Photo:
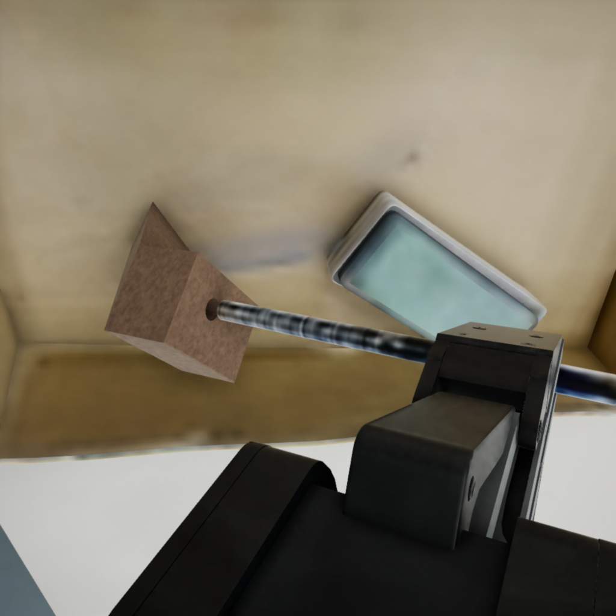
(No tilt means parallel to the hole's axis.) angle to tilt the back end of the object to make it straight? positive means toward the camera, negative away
-4°
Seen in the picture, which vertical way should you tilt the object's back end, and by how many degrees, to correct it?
Up, 2°
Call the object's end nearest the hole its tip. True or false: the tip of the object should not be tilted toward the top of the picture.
True
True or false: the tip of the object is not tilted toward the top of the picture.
False
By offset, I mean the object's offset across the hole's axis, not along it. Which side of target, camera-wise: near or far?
Far.
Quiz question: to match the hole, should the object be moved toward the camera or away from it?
Toward it
